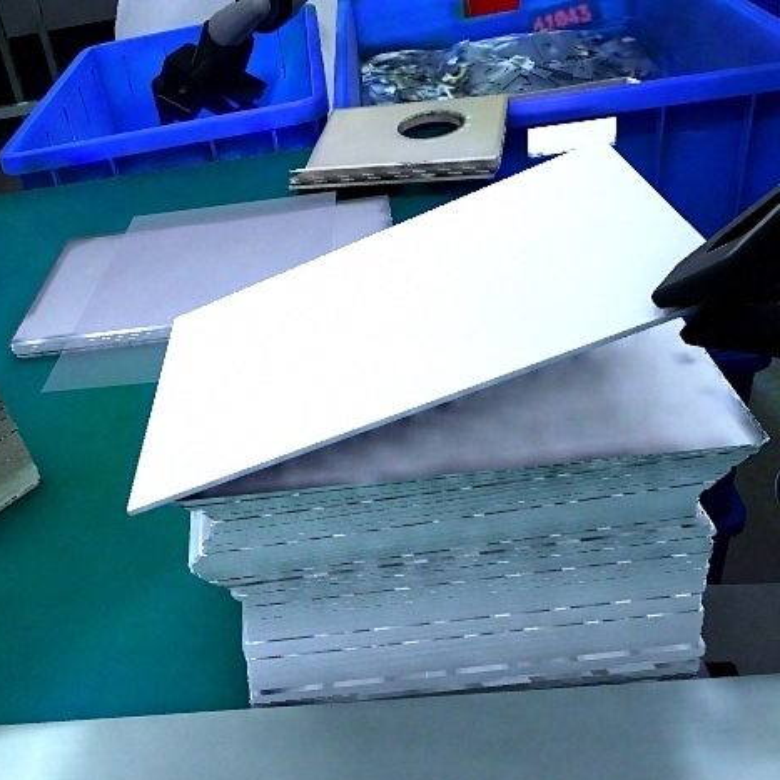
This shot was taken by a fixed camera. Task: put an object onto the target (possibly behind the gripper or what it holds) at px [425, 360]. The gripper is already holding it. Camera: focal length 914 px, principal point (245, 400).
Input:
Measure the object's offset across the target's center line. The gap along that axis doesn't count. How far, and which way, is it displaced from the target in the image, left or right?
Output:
8.9 mm left

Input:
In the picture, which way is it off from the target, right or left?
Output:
left

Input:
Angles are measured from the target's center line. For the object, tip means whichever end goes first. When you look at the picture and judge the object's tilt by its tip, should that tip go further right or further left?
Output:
The tip should go further left.

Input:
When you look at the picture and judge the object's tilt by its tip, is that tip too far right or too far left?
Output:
The tip is too far right.

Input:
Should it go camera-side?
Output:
No.
